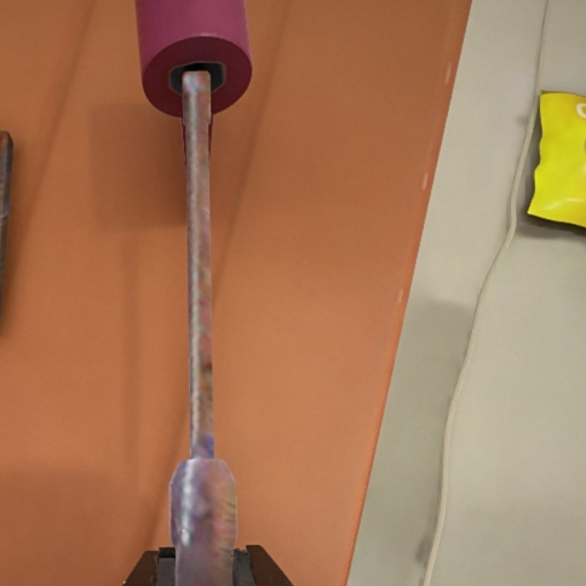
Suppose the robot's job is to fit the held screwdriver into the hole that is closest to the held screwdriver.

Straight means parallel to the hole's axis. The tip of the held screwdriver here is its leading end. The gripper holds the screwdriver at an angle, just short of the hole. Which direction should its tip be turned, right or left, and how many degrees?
Left, 4 degrees
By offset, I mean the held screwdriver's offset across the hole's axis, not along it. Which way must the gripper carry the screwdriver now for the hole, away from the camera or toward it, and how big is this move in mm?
Away from the camera, 3.5 mm.
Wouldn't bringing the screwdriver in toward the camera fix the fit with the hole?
No
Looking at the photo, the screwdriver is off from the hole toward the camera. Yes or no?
Yes
